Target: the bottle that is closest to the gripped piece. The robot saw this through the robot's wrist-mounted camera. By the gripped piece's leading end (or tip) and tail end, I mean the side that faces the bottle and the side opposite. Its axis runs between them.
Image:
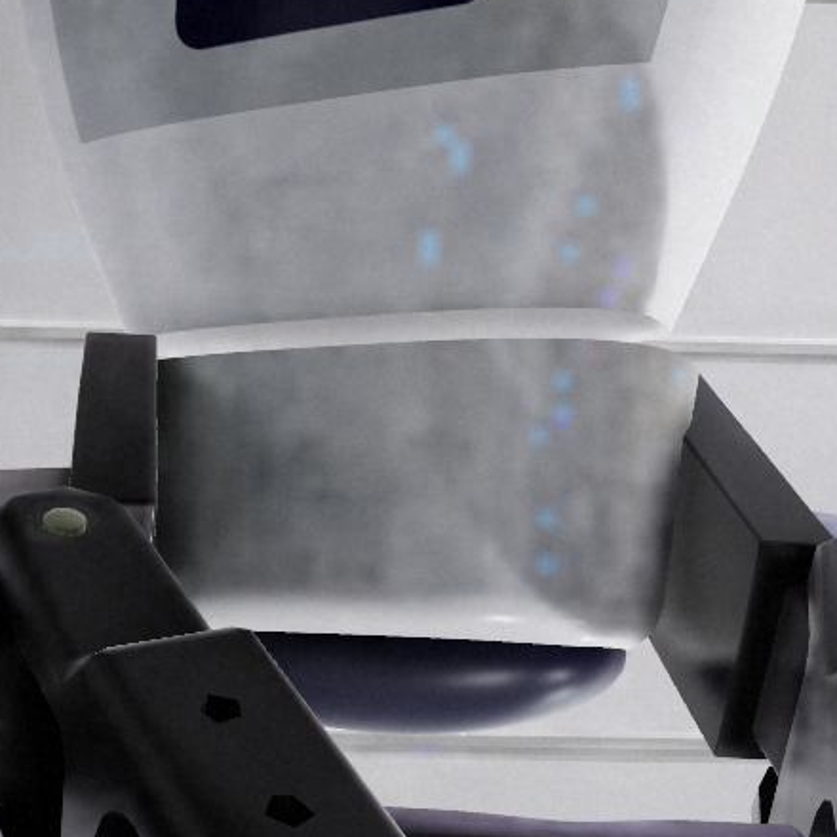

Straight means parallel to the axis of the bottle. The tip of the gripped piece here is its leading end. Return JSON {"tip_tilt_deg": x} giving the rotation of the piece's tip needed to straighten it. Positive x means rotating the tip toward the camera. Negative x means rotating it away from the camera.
{"tip_tilt_deg": 3}
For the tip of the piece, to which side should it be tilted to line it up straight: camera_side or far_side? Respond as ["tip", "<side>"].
["tip", "camera_side"]
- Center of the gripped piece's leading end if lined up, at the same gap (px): (388, 392)
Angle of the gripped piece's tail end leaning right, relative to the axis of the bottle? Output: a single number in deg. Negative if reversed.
-1
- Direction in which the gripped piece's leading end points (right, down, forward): [0.05, -0.97, 0.26]
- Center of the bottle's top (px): (387, 339)
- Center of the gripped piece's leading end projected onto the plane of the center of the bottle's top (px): (388, 318)
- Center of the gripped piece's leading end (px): (389, 375)
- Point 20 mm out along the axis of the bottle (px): (390, 522)
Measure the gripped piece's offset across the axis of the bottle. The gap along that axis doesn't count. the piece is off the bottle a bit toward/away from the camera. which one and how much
toward, 14.8 mm
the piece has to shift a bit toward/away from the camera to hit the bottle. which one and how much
away, 14.8 mm
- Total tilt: 3 degrees
